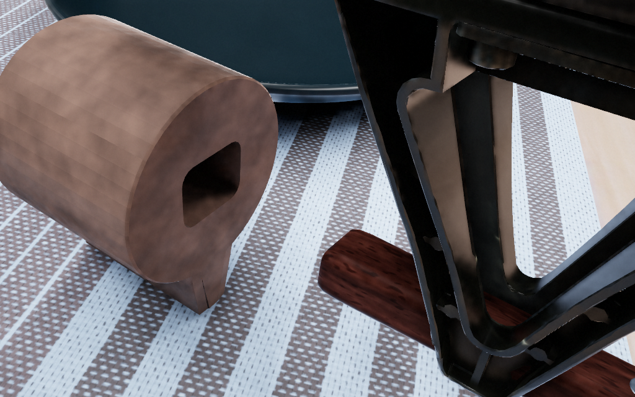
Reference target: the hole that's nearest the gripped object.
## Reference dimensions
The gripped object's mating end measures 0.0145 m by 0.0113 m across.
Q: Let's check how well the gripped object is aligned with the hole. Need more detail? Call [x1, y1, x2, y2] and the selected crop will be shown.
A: [150, 50, 460, 360]
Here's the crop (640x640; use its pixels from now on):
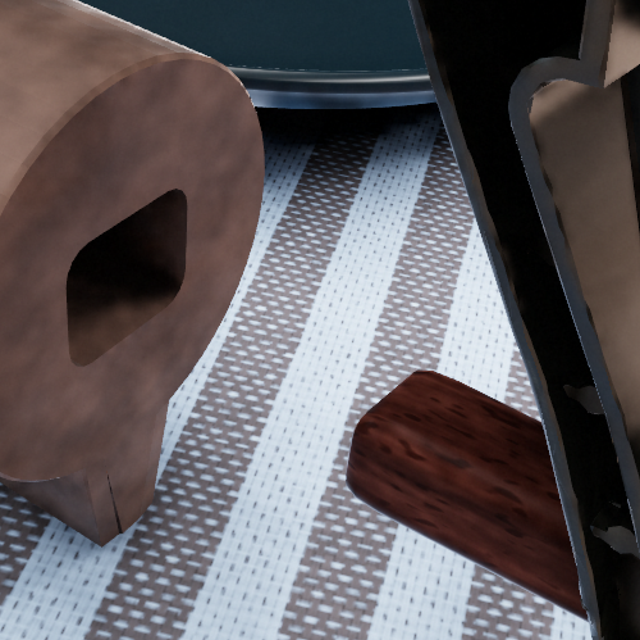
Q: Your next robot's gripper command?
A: Turn the gripped object 6.6° anticlockwise, as seen from its rear end. Move the gripped object 2.6 mm nearer to the camera. Then push it straight in.
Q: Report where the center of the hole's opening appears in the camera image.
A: (129, 277)
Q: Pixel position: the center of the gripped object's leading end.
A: (378, 424)
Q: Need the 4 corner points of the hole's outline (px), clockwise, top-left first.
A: (64, 257), (188, 178), (184, 293), (70, 378)
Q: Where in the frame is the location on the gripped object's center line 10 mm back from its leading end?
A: (461, 467)
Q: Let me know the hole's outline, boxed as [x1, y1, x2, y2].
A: [64, 178, 188, 378]
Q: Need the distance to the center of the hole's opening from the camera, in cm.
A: 14.2 cm
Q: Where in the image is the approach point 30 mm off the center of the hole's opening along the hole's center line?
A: (351, 394)
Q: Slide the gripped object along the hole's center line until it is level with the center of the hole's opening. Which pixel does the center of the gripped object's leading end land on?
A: (134, 294)
